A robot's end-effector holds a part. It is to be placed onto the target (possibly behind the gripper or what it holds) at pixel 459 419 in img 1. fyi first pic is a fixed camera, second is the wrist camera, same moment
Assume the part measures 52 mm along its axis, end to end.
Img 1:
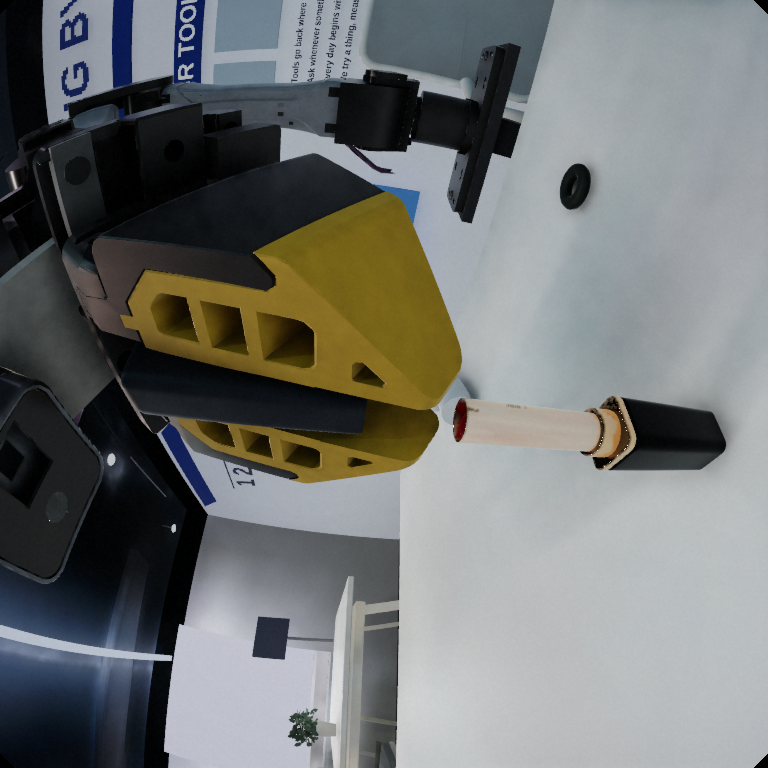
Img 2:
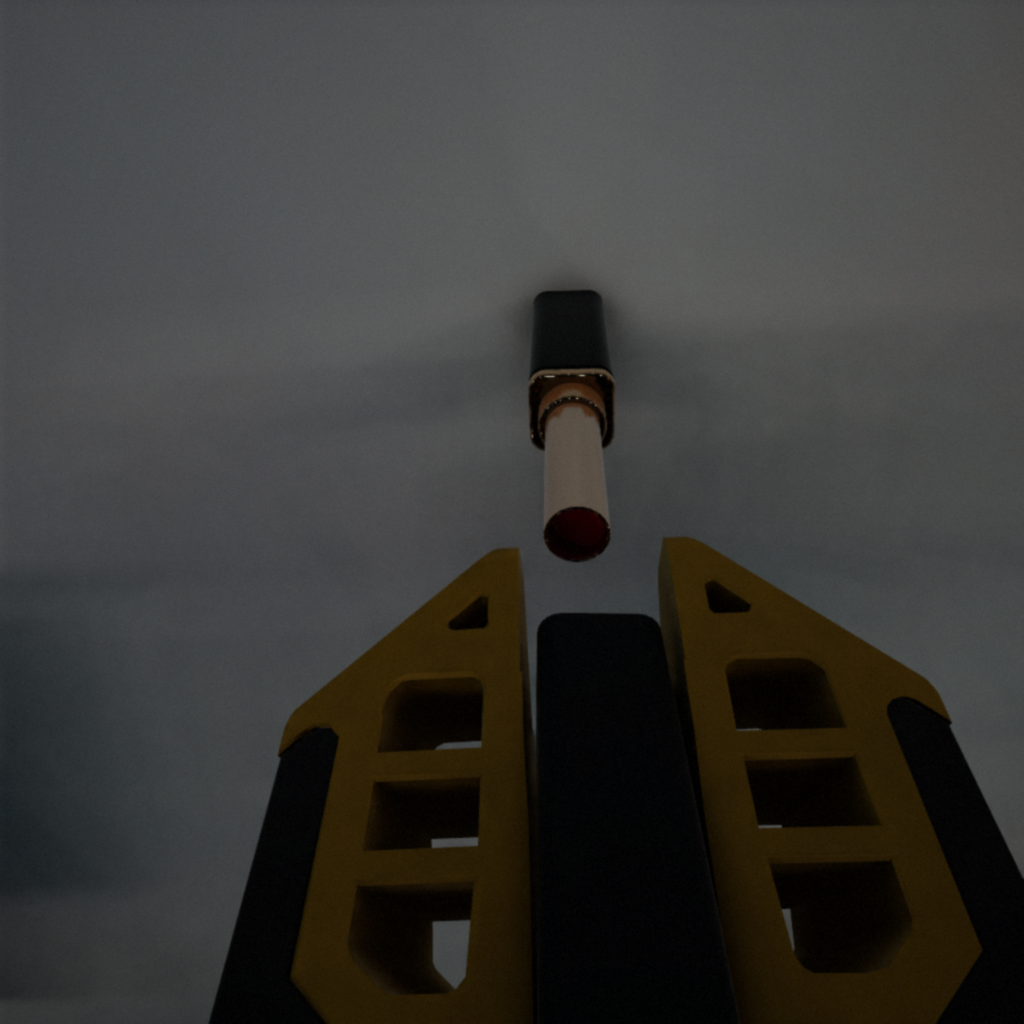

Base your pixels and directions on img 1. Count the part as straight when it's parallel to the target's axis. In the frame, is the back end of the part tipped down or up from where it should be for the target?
down
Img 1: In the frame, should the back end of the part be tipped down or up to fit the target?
up
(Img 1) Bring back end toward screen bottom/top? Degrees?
Toward screen top, 3°
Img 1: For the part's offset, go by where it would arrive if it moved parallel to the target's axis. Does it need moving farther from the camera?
No.
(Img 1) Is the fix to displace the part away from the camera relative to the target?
No
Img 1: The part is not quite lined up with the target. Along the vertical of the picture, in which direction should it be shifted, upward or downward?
Downward
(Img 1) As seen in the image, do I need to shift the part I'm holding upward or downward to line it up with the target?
downward
